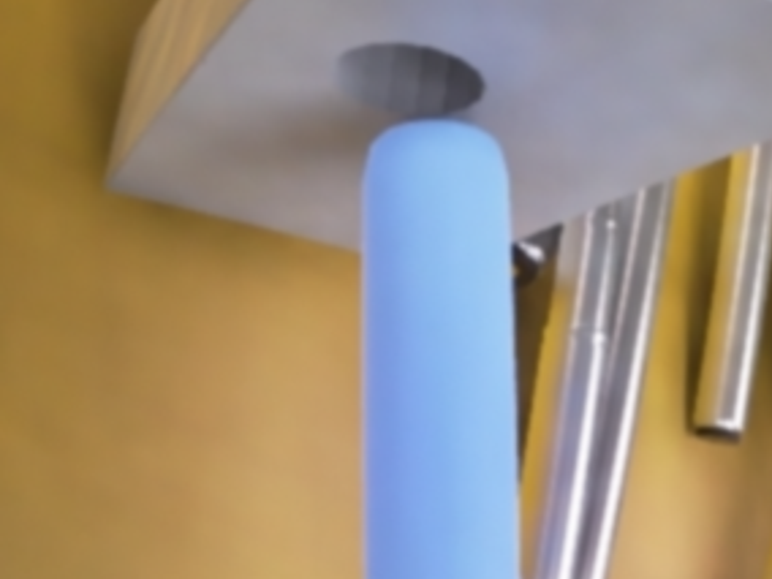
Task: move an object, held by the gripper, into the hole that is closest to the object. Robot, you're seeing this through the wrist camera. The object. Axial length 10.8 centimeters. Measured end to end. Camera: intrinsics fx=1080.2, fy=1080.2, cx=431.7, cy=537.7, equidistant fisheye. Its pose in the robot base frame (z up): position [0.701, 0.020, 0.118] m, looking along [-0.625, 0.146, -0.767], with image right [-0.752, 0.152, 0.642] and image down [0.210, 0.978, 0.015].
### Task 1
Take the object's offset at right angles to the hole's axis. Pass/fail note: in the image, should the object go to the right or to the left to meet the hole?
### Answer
To the left
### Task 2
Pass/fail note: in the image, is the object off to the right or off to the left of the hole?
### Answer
Off to the right
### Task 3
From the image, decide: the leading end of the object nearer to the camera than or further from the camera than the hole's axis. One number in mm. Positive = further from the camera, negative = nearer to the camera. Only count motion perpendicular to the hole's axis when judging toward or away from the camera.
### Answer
4.2
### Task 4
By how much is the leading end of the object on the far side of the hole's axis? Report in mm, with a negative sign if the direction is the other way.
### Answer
4.2
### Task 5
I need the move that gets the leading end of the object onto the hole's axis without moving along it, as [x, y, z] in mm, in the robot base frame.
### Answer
[4.7, -1.7, 1.5]
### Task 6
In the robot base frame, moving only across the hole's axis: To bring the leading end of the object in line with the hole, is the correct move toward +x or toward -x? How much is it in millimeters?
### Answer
+x, 4.7 mm
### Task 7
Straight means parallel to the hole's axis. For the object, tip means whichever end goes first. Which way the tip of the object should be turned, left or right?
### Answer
It should be turned to the right.
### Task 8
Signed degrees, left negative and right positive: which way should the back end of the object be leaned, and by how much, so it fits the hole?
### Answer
-7°
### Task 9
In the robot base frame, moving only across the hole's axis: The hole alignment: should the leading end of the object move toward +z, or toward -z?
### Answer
+z
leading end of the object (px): (434, 144)
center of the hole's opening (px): (407, 80)
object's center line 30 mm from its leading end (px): (439, 474)
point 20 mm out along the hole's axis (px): (379, 294)
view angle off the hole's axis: 62°
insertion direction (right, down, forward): [0.11, -0.99, 0.07]
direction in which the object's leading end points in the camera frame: [-0.01, -1.00, 0.07]
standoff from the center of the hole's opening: 4.0 mm
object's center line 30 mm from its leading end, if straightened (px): (396, 472)
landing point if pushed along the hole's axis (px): (439, 105)
